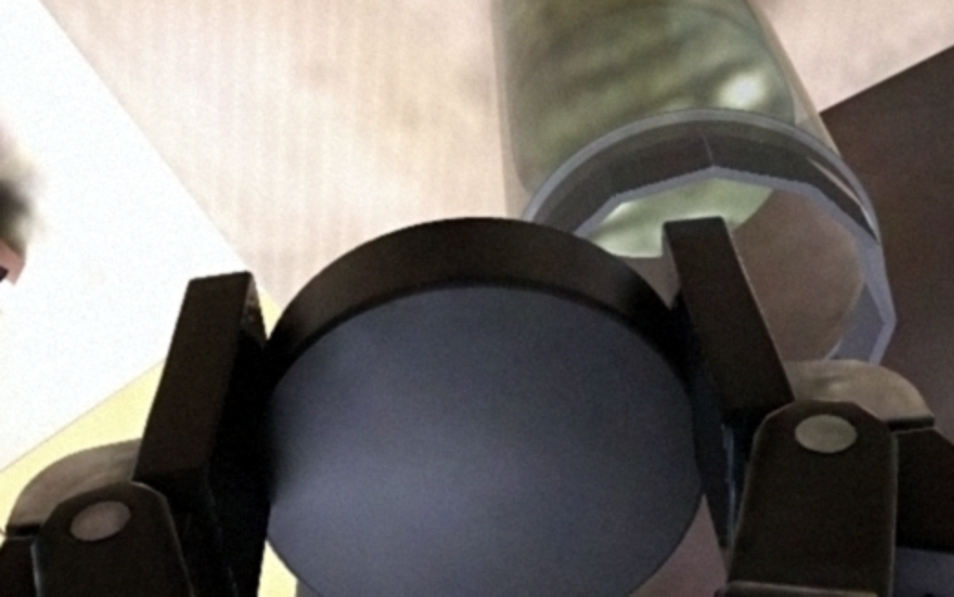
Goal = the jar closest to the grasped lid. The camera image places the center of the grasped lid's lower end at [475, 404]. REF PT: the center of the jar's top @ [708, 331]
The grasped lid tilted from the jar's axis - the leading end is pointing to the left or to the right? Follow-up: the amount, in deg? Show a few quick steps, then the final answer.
Leading end at [475, 404]
10 mm back along its center line: [478, 461]
If it were straight, that would be at [477, 461]
The difference has a component of 0.6 px to the right
At about 9.12 px/mm, that's 0.6 / 9.12 = 0.1 mm
Its tail end leans asin(0.1 / 10) = 1° that way, so its leading end points to the left
So: Left, 1°
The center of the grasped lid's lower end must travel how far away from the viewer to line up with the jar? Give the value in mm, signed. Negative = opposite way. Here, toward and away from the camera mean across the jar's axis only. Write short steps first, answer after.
Leading end at [475, 404], jar at [708, 331]
Gap along the axis ≈ 6.6 mm
Pushed straight on, it lands at [474, 370]
Its miss has a component of 3.8 px away from the viewer
Scale that way ≈ 6.9 px/mm
Offset = 3.8 / 6.9 = 0.6 mm
So: -0.6
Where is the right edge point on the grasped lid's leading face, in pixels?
[692, 371]
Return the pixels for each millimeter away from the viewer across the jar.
6.9
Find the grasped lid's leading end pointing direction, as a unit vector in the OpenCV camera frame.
[-0.04, -0.46, 0.88]
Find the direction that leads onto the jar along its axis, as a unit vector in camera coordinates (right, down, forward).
[-0.03, -0.46, 0.89]
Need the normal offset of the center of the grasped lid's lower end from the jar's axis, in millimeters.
28.2 mm
